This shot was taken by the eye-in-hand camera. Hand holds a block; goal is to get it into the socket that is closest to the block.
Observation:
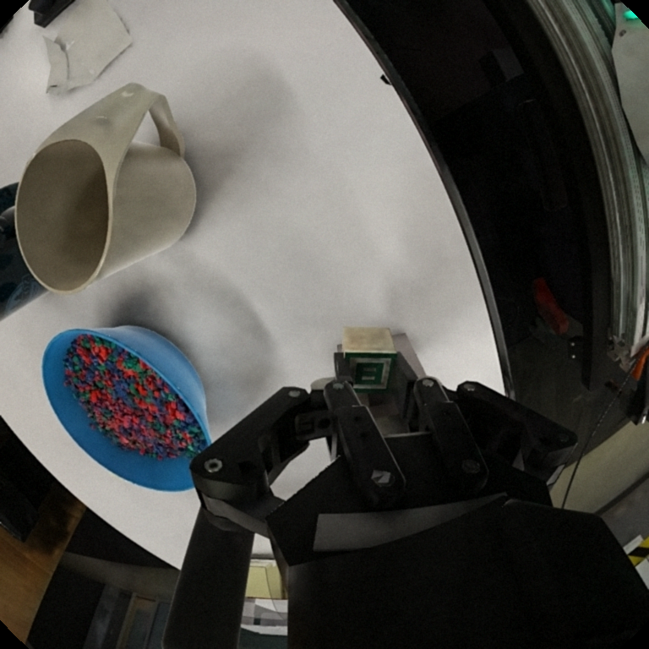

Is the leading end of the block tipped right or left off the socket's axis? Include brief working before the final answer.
Leading end at (364, 377)
20 mm back along its center line: (367, 350)
If it were straight, that would be at (360, 349)
The difference has a component of 7.5 px right
At about 1.74 px/mm, that's 7.5 / 1.74 = 4.3 mm
Its rear end leans asin(4.3 / 20) = 12° that way, so its leading end points left
Answer: Left

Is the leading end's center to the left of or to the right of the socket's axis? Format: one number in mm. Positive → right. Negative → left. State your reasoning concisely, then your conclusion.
Leading end at (364, 377), socket at (393, 397)
Gap along the axis ≈ 6.2 mm
Pushed straight in, it lands at (365, 385)
Its miss has a component of 26.4 px left
Scale that way ≈ 1.66 px/mm
Offset = 26.4 / 1.66 = 15.9 mm
Answer: -15.9

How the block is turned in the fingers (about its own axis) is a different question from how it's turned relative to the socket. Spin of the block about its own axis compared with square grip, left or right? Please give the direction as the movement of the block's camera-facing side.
Left

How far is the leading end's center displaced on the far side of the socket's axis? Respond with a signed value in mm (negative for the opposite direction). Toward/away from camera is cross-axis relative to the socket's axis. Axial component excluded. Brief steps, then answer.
Leading end at (364, 377), socket at (393, 397)
Gap along the axis ≈ 6.2 mm
Pushed straight in, it lands at (365, 385)
Its miss has a component of 15.3 px to the far side
Scale that way ≈ 1.03 px/mm
Offset = 15.3 / 1.03 = 14.9 mm
Answer: 14.9

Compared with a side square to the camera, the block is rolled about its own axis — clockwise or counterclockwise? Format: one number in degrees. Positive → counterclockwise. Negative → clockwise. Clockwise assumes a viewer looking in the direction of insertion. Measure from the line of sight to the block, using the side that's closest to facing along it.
9

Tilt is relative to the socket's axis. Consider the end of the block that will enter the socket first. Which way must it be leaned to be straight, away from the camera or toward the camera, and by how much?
Toward the camera, 4°

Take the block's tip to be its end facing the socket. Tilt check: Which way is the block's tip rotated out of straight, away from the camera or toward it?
The tip is rotated 4° away from the camera.
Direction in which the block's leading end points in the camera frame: [-0.02, 0.87, 0.50]
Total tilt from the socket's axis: 13°
